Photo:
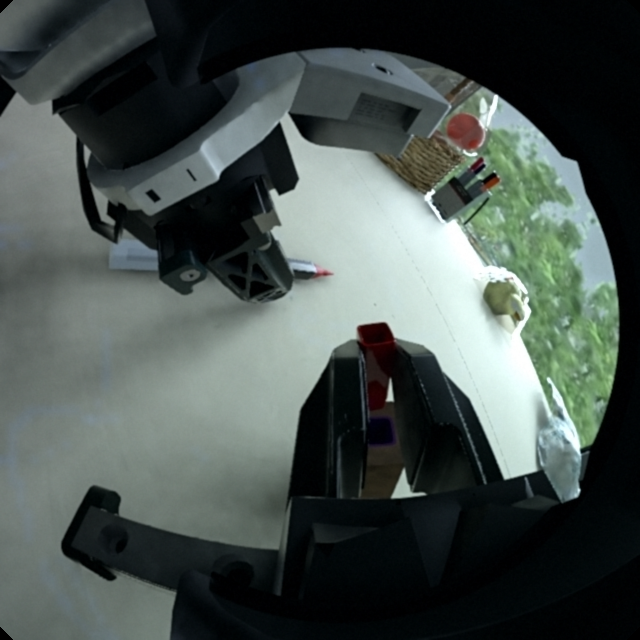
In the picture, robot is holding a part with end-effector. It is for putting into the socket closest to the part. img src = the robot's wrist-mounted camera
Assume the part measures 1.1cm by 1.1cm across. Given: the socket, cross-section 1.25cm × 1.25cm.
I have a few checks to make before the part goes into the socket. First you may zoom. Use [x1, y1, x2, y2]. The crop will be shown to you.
[280, 290, 470, 480]
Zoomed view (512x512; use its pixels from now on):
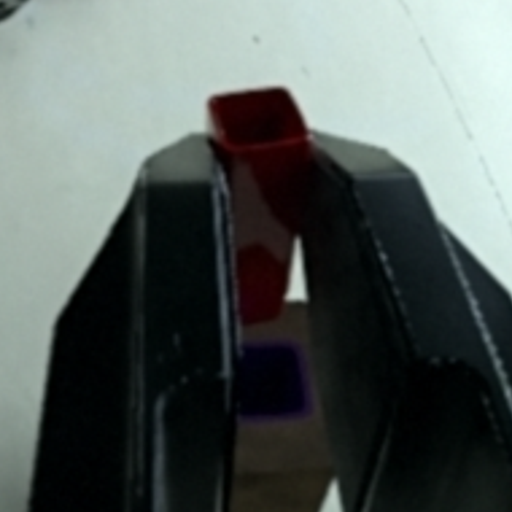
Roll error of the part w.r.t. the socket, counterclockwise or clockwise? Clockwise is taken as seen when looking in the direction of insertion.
counterclockwise
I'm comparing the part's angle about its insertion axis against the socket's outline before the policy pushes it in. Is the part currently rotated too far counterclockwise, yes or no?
Yes.
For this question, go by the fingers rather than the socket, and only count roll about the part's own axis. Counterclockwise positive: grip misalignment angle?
+9°
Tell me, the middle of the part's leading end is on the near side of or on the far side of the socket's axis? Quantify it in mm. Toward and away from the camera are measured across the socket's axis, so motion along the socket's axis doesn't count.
9.0 mm to the far side
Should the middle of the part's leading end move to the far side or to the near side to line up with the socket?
near side
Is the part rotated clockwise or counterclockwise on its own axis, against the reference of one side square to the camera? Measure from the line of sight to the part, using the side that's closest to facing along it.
counterclockwise
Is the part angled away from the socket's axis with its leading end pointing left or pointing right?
right
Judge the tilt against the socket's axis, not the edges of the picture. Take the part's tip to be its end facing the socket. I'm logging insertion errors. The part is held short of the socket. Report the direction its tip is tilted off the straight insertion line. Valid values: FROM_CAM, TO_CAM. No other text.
FROM_CAM
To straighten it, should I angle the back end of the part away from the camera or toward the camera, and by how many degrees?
Away from the camera, 4 degrees
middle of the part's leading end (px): [243, 300]
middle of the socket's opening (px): [259, 380]
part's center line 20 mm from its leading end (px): [251, 206]
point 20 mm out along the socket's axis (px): [277, 288]
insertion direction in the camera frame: [0.01, 0.83, 0.55]
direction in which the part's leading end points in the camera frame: [0.06, 0.80, 0.60]
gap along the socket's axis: 6.7 mm
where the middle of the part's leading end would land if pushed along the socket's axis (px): [239, 329]
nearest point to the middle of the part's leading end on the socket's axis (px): [265, 352]
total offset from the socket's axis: 10.0 mm
